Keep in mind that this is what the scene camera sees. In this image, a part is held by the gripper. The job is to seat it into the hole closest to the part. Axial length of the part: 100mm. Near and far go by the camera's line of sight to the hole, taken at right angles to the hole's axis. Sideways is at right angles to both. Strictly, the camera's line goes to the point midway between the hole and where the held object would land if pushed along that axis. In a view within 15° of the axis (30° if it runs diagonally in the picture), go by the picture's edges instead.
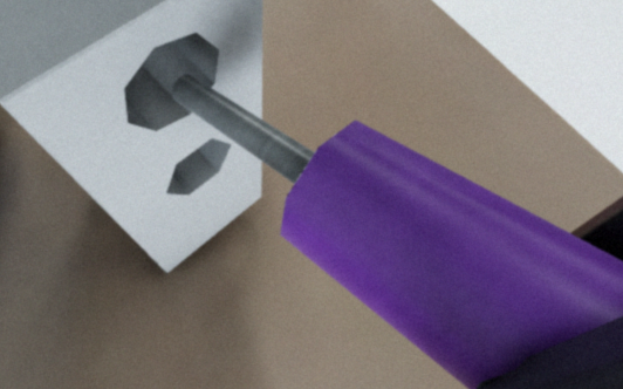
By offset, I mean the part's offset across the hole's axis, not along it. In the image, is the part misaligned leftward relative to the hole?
No
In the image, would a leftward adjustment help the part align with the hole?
Yes
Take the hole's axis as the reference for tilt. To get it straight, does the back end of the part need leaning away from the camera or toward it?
Away from the camera
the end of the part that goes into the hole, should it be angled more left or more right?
right
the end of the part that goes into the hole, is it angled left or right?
left
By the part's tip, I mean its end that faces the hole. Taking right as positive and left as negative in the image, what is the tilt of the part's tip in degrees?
-8°
